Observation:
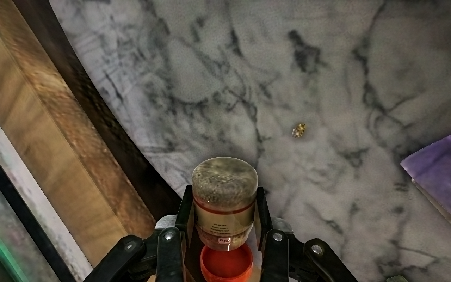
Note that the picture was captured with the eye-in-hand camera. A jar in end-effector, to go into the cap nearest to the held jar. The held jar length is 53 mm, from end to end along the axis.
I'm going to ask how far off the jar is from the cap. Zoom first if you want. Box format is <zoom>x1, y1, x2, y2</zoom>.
<zoom>120, 72, 330, 282</zoom>
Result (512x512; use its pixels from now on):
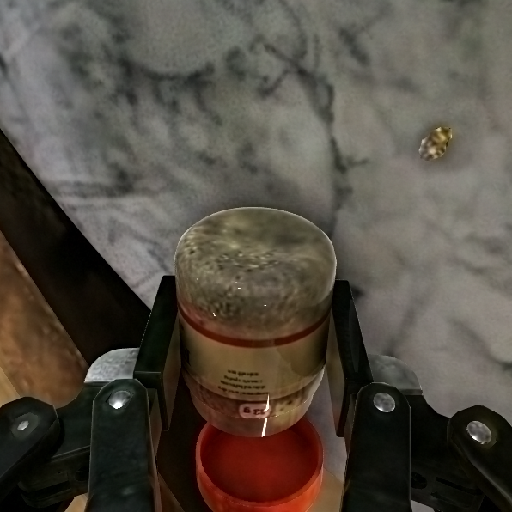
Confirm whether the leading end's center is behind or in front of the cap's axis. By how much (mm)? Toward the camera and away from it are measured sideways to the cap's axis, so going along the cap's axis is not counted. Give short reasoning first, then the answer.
Leading end at (251, 380), cap at (259, 446)
Gap along the axis ≈ 27.5 mm
Pushed straight in, it lands at (251, 449)
Its miss has a component of 3.8 px toward the viewer
Scale that way ≈ 2.49 px/mm
Offset = 3.8 / 2.49 = 1.5 mm
Answer: in front, 1.5 mm
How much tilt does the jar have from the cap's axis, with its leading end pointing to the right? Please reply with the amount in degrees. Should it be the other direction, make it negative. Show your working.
Leading end at (251, 380)
50 mm back along its center line: (256, 247)
If it were straight, that would be at (252, 236)
The difference has a component of 3.7 px to the right
At about 3.49 px/mm, that's 3.7 / 3.49 = 1.1 mm
Its tail end leans asin(1.1 / 50) = 1° that way, so its leading end points to the left
Answer: -1
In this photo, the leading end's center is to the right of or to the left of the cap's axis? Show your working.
Leading end at (251, 380), cap at (259, 446)
Gap along the axis ≈ 27.5 mm
Pushed straight in, it lands at (251, 449)
Its miss has a component of 8.1 px to the left
Scale that way ≈ 2.96 px/mm
Offset = 8.1 / 2.96 = 2.7 mm
Answer: left
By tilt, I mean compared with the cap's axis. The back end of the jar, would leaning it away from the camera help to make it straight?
Yes
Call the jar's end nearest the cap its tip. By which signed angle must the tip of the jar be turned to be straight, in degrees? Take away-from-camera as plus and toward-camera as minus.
-7°
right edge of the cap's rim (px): (319, 446)
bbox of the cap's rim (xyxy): [199, 402, 319, 502]
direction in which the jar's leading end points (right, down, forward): [-0.03, 0.92, 0.39]
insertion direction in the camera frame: [-0.01, 0.96, 0.26]
